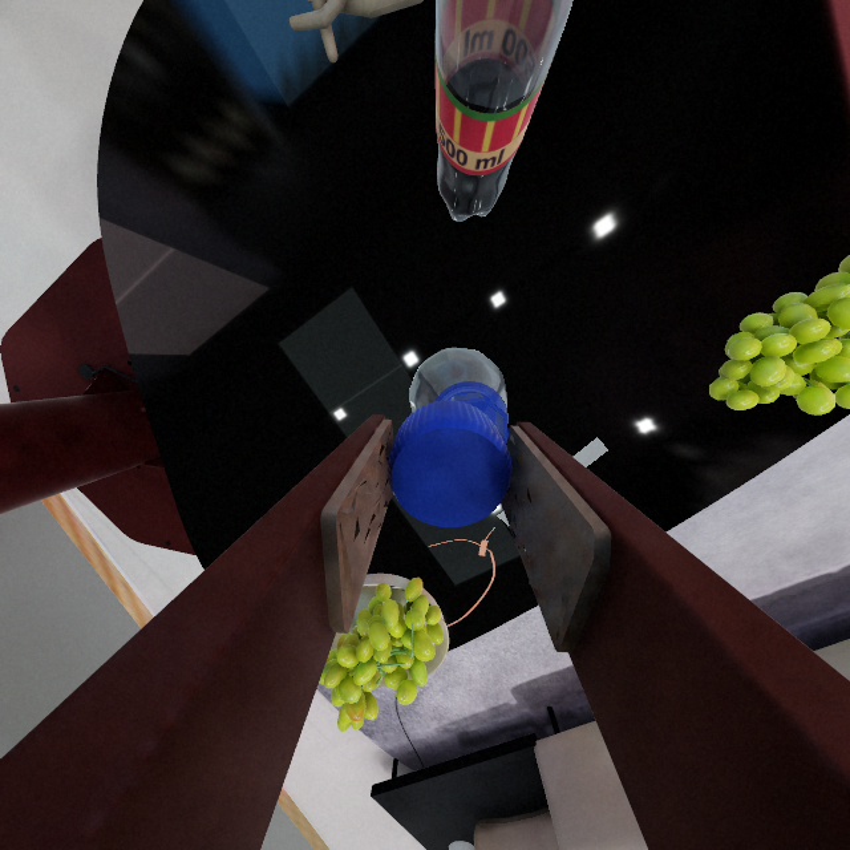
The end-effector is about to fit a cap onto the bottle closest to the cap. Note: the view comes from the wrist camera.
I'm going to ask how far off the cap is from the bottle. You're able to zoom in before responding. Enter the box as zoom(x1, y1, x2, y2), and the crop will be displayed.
zoom(320, 320, 540, 540)
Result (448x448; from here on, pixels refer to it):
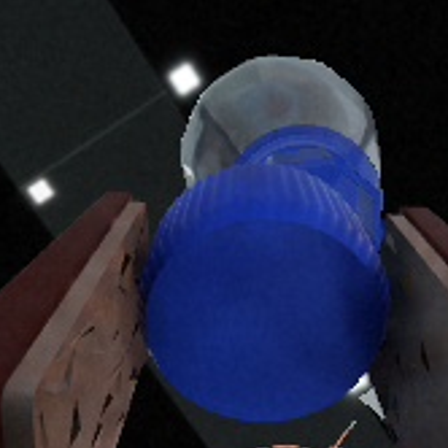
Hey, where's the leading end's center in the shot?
(258, 264)
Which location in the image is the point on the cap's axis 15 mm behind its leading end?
(262, 323)
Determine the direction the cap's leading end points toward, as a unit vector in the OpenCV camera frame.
[0.05, -0.36, 0.93]
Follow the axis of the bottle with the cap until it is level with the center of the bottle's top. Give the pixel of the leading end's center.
(255, 233)
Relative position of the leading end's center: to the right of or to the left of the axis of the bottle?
Left
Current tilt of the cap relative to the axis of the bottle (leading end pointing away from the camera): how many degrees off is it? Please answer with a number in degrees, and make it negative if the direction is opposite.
-6
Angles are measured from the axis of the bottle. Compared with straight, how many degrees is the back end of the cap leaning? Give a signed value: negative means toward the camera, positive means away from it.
+6°
